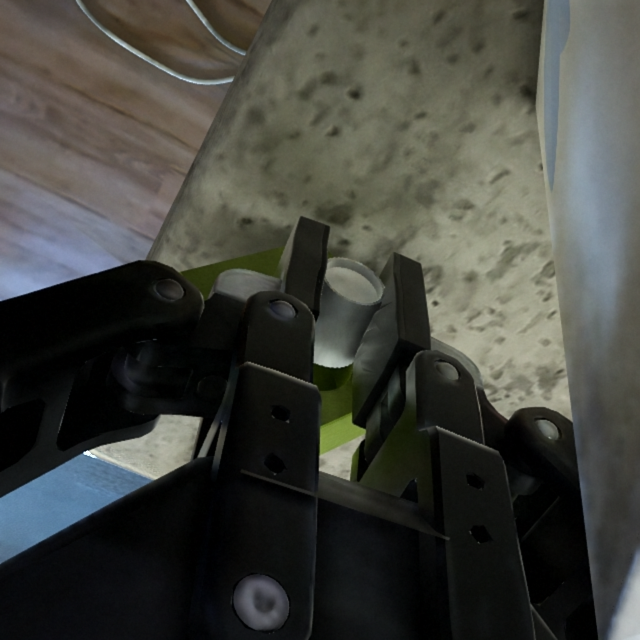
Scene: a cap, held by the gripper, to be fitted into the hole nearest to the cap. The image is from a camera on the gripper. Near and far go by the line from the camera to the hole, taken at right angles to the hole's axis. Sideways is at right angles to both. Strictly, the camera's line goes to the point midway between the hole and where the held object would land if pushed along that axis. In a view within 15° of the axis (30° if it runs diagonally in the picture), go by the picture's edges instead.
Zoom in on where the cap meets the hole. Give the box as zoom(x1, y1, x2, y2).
zoom(180, 210, 410, 440)
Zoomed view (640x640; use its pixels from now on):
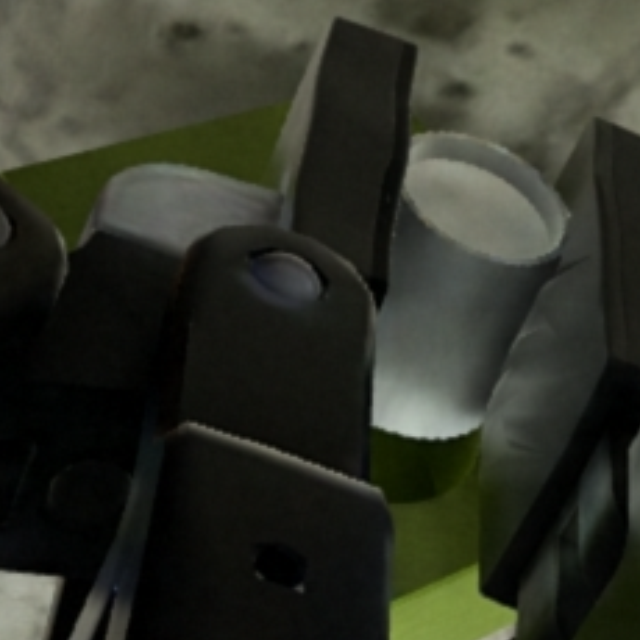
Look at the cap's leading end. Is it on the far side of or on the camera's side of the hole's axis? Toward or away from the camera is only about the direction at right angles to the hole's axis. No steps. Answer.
camera's side
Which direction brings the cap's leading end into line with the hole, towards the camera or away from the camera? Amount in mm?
away, 3 mm
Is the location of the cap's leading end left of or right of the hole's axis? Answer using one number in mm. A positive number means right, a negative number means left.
0
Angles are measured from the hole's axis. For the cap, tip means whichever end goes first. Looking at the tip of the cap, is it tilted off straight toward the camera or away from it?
Toward
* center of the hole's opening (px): (369, 404)
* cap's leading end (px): (392, 359)
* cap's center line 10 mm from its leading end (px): (440, 271)
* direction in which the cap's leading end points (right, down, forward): [-0.37, 0.70, 0.62]
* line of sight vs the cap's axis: 51°
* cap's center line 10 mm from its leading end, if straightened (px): (437, 281)
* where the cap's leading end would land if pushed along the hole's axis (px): (355, 423)
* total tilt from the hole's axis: 7°
